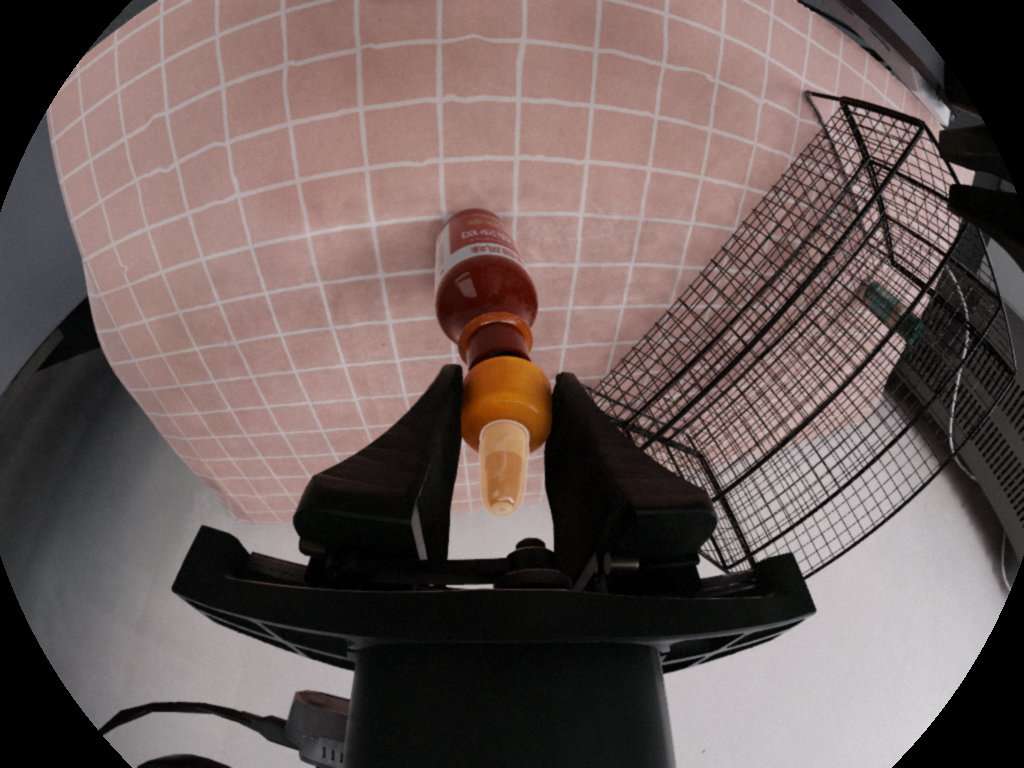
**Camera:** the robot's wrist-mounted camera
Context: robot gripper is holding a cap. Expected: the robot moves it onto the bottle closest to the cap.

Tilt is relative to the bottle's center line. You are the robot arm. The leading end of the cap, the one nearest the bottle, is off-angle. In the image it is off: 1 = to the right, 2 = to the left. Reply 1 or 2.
1

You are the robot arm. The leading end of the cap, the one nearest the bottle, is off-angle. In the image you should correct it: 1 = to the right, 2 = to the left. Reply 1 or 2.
2

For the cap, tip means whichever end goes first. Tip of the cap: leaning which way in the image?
Right

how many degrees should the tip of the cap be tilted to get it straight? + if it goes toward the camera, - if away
+5°
